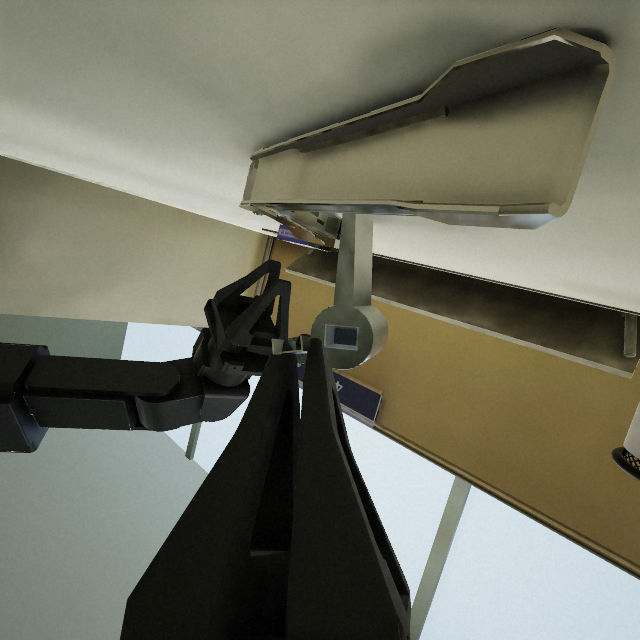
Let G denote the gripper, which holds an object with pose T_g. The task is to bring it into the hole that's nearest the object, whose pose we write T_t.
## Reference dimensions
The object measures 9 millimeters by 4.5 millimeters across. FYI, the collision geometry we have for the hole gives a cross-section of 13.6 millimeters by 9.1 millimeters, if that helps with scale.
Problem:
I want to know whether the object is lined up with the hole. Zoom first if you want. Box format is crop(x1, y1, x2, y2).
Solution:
crop(270, 280, 410, 420)
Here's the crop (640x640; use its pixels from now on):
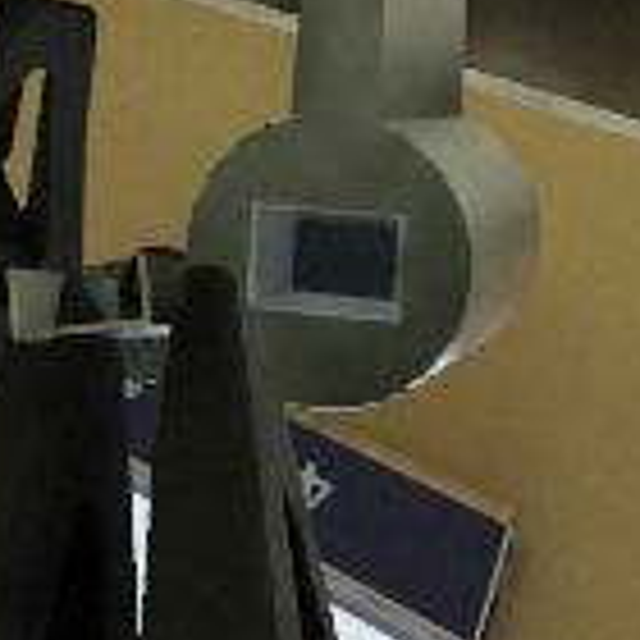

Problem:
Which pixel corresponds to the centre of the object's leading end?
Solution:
(170, 303)

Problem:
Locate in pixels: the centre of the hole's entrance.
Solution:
(325, 262)

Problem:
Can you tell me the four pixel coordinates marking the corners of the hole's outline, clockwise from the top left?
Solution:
(258, 207), (399, 219), (393, 318), (252, 303)

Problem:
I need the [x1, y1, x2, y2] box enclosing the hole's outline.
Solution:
[252, 207, 399, 318]

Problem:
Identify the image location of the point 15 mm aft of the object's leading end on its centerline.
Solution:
(119, 300)

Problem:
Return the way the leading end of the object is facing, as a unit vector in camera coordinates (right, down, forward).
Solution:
[0.20, 0.08, 0.98]

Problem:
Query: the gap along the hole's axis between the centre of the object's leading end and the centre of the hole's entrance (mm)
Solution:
35.6

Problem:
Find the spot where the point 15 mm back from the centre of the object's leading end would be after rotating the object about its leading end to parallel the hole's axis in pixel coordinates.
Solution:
(90, 328)

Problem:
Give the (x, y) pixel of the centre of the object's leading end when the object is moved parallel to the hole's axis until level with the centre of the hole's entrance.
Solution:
(306, 262)

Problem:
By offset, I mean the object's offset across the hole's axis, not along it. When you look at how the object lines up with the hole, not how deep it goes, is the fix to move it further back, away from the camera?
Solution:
No

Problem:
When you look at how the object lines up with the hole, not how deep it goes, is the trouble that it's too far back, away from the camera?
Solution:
Yes

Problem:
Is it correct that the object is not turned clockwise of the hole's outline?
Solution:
Yes

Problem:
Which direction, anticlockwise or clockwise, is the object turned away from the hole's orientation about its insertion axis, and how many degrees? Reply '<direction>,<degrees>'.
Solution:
anticlockwise,11

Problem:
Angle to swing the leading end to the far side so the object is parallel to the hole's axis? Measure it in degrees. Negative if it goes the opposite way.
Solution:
-10

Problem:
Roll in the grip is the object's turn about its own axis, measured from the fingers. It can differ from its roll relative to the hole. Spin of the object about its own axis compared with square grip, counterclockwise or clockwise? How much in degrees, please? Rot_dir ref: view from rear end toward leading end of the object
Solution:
1 degree counterclockwise

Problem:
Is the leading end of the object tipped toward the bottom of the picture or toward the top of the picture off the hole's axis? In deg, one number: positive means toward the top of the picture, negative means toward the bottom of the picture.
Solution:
-5
